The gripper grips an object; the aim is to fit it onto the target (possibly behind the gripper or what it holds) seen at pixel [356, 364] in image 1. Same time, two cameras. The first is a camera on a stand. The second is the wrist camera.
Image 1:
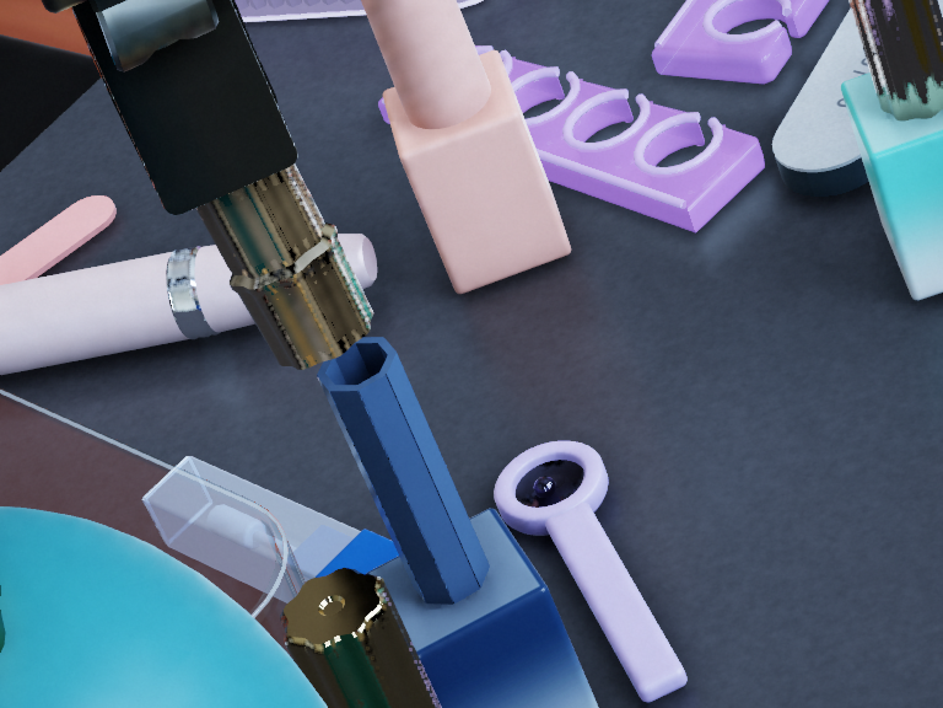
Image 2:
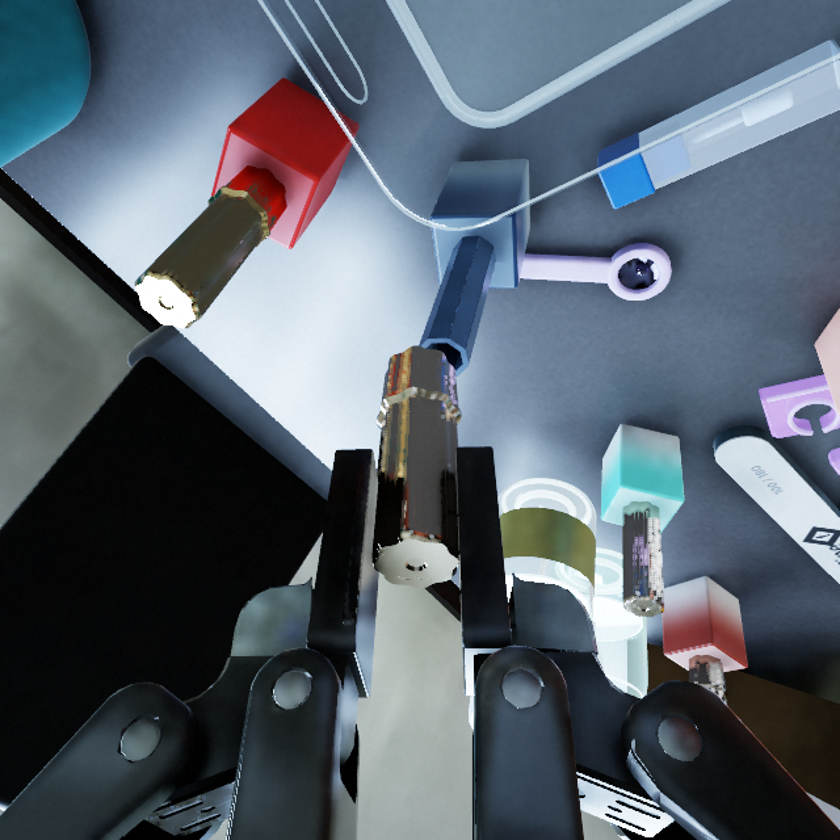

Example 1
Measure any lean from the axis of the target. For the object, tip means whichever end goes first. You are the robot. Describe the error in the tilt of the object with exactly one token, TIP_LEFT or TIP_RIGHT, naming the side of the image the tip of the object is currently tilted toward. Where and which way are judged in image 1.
TIP_RIGHT
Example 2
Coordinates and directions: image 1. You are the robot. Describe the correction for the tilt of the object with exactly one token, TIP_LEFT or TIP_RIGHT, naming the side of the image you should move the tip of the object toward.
TIP_LEFT
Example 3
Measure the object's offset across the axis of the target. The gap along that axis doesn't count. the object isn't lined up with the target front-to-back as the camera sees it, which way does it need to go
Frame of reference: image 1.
back, away from the camera
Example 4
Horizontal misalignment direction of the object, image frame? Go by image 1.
left
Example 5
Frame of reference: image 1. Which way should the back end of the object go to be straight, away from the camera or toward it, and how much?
Toward the camera, 12 degrees.
